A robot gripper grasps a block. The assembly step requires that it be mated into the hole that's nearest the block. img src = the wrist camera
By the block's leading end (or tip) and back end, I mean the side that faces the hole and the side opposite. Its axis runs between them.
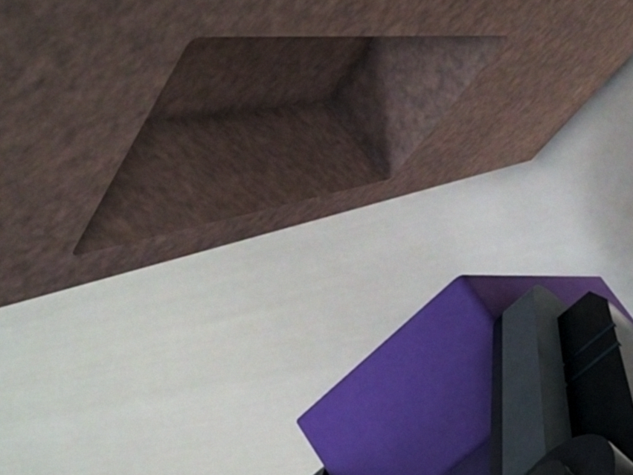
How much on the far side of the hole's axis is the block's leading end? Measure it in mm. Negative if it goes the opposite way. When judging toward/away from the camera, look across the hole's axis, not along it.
27.6

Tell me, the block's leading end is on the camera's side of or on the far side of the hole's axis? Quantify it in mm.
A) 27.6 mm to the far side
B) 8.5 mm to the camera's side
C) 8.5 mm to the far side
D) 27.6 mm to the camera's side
A

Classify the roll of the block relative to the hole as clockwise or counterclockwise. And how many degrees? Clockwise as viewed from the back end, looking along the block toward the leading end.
Clockwise, 13 degrees

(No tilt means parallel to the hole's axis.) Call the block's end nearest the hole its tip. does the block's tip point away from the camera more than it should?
yes

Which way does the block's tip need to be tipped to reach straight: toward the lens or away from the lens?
Toward the lens, by 6°.

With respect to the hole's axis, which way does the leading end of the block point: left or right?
Right

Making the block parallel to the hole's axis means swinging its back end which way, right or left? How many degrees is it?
Right, 3 degrees

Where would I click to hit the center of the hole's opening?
(322,129)

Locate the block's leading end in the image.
(472,336)

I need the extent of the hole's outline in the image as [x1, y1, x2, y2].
[69, 35, 509, 257]

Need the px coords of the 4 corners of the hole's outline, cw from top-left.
(191,36), (509,35), (391,178), (69,257)

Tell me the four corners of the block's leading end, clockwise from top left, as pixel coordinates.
(291,422), (459,273), (601,275), (480,375)

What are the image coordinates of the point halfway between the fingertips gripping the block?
(465,460)

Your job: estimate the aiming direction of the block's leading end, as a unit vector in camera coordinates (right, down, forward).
[-0.57, -0.79, 0.23]

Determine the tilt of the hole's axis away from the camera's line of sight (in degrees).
67 degrees

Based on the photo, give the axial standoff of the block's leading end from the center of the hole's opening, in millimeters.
31.4 mm

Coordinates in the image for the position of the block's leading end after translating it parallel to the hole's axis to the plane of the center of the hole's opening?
(354,189)
